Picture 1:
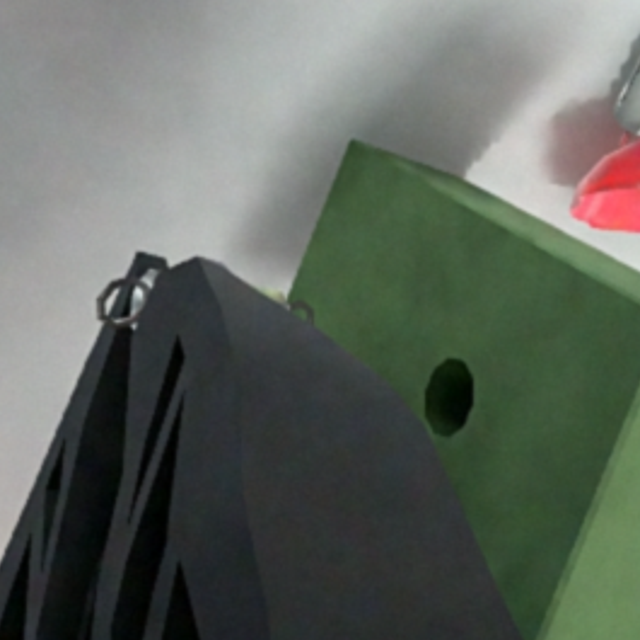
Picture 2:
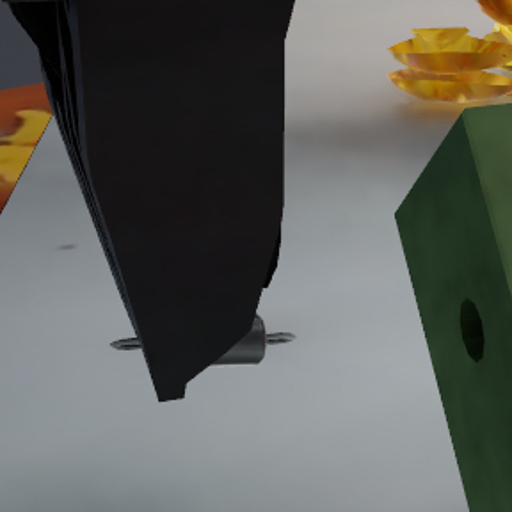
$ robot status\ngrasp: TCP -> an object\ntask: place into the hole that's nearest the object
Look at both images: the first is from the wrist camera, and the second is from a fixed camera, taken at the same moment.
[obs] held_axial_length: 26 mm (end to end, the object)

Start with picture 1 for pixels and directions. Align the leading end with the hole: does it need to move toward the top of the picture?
no
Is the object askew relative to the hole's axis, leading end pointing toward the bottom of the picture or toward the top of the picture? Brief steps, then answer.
Leading end at x=313, y=327
20 mm back along its center line: x=154, y=306
If it were straight, that would be at x=151, y=283
The difference has a component of 21.6 px toward the bottom of the picture
At about 10.1 px/mm, that's 21.6 / 10.1 = 2.1 mm
Its tail end leans asin(2.1 / 20) = 6° that way, so its leading end points toward the top of the picture
Answer: up
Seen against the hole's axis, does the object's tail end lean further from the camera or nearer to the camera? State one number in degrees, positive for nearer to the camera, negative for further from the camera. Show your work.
If it were straight, the object would be seen about 59° from end-on
It's seen about 54° from end-on
Its tail end leans 59 - 54 = 5° nearer to the camera, so its leading end points further from the camera
Answer: +5
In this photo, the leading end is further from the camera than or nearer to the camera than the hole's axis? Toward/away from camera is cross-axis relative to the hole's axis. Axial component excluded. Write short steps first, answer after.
Picture 1: leading end at x=313, y=327, hole at x=448, y=397
Picture 2: leading end at x=297, y=337, hole at x=471, y=330
Let g be the gap along the axis, d the offset away from picture 1's camera, and s the offset downward in picture 1
s ≈ -3.7 mm
In picture 1 it looks 15.7 mm out along the axis: 0.79 g + 0.61 d + 0.01 s = 15.7
In picture 2 it looks 25.2 mm out along the axis: 0.94 g - 0.17 d - 0.3 s = 25.2
Solving: g = 24.5 mm, d = -6.0 mm
Answer: nearer
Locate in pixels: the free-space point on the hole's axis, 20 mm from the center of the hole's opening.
x=312, y=362
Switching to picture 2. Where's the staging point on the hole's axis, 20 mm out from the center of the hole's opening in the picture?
x=342, y=353
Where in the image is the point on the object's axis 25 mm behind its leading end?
x=118, y=344
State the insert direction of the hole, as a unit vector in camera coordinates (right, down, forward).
[0.90, -0.14, 0.42]
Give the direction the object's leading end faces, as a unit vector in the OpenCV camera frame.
[0.89, -0.01, 0.45]
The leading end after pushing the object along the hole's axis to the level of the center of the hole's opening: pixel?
x=454, y=310
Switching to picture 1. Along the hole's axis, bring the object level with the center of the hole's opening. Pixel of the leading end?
x=485, y=373
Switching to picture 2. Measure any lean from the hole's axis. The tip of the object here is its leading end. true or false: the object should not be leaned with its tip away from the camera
true
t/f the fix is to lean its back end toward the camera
false
